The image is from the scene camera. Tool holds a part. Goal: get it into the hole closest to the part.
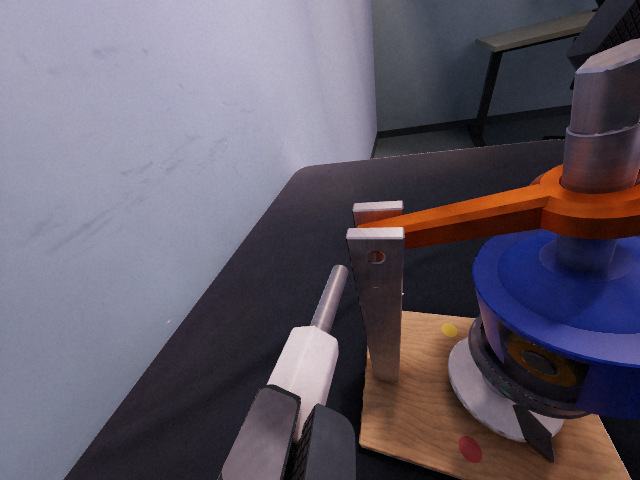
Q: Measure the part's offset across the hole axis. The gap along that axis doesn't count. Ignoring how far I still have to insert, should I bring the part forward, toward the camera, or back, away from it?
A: I should bring it forward.
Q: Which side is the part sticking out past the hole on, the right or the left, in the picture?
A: left
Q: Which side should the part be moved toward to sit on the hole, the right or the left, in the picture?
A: right
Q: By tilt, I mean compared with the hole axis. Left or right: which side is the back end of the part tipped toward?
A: Left
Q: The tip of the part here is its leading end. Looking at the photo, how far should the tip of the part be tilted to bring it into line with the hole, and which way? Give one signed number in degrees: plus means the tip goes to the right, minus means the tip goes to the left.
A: -4°
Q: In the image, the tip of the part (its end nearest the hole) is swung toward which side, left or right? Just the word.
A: right
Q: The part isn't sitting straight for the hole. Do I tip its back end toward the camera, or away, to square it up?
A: Away
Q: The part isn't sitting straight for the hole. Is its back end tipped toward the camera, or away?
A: Toward
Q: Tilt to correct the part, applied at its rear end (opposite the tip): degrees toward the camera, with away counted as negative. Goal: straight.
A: -7°
